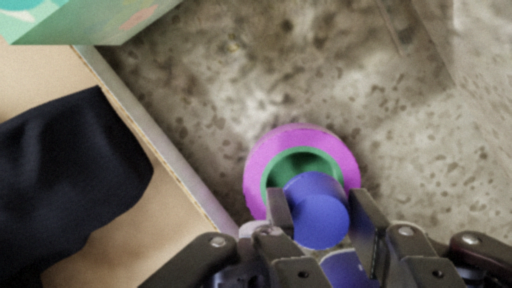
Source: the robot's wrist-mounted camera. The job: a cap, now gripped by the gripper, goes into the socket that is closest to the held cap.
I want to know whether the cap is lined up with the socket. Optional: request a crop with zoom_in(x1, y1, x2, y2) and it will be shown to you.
zoom_in(220, 130, 360, 270)
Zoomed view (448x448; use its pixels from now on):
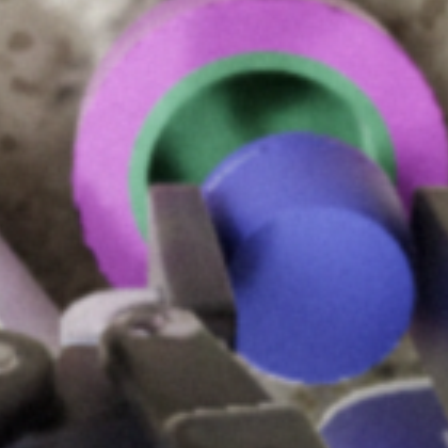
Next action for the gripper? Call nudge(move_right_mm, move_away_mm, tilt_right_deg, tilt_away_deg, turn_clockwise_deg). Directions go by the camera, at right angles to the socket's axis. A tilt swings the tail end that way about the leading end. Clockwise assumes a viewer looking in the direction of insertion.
nudge(-2.1, -4.4, 0, 0, 0)
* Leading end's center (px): (294, 231)
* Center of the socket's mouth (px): (262, 181)
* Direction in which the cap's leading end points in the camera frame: [0.00, -0.25, 0.97]
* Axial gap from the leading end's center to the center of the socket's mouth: 11.8 mm
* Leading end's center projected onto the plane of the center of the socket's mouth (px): (283, 201)
